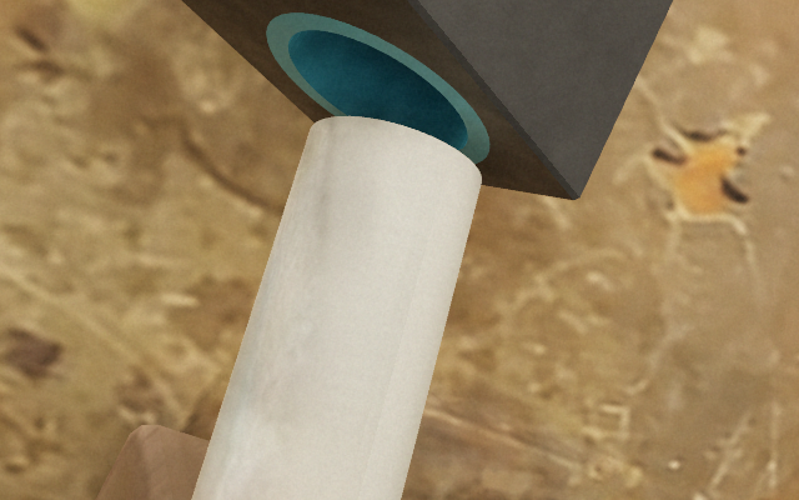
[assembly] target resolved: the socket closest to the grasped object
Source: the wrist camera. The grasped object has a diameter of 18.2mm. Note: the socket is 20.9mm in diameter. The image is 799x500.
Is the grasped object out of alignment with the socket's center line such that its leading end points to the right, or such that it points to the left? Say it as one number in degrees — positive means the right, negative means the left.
-12
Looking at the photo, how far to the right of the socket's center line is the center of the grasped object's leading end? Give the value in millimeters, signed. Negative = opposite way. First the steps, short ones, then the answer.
Leading end at (396, 155), socket at (377, 95)
Gap along the axis ≈ 4.9 mm
Pushed straight in, it lands at (418, 116)
Its miss has a component of 45.8 px to the right
Scale that way ≈ 9.69 px/mm
Offset = 45.8 / 9.69 = 4.7 mm
Answer: 4.7
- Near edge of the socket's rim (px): (395, 58)
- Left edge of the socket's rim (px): (288, 43)
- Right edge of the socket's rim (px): (465, 146)
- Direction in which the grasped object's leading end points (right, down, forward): [0.24, -0.93, 0.29]
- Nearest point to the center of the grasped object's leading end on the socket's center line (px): (355, 134)
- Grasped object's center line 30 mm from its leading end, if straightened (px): (246, 426)
